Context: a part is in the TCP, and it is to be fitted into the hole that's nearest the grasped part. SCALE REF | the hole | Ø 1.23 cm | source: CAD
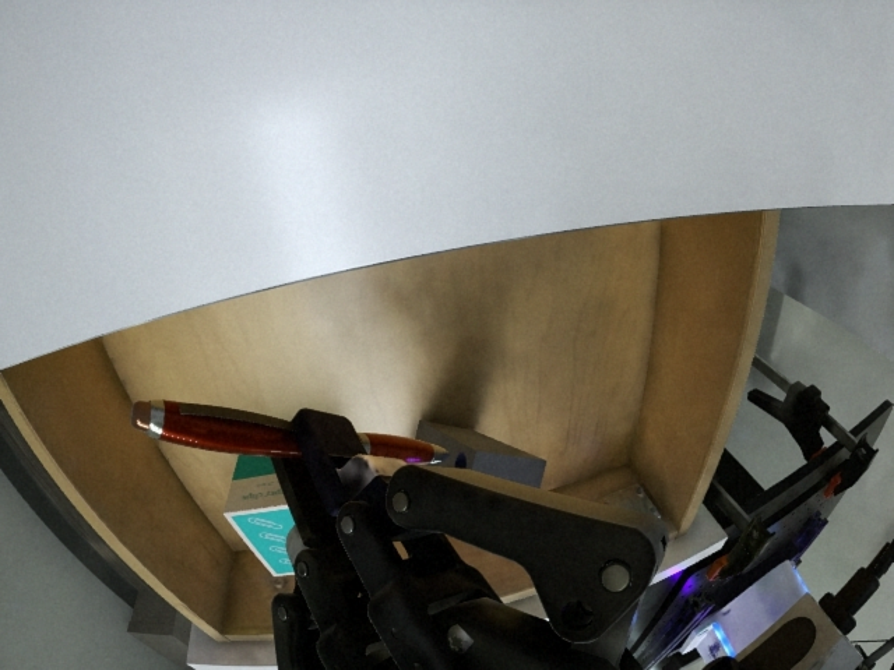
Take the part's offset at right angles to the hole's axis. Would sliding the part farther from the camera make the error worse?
No

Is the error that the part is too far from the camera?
No
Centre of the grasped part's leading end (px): (446, 454)
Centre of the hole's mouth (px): (460, 465)
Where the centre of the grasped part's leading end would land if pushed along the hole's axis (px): (463, 457)

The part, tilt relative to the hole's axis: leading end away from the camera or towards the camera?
Away

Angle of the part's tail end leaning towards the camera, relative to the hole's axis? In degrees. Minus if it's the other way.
+30
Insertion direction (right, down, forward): [0.91, 0.25, 0.34]

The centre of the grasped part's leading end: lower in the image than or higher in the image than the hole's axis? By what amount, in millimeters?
4.2 mm higher

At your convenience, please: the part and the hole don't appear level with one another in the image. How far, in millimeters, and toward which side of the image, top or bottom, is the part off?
Toward the top, 4.2 mm
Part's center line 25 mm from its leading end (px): (410, 452)
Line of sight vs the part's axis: 37°
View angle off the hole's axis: 65°
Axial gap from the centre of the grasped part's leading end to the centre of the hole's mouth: 8.9 mm
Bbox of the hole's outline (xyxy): [454, 453, 466, 478]
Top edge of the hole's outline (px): (462, 453)
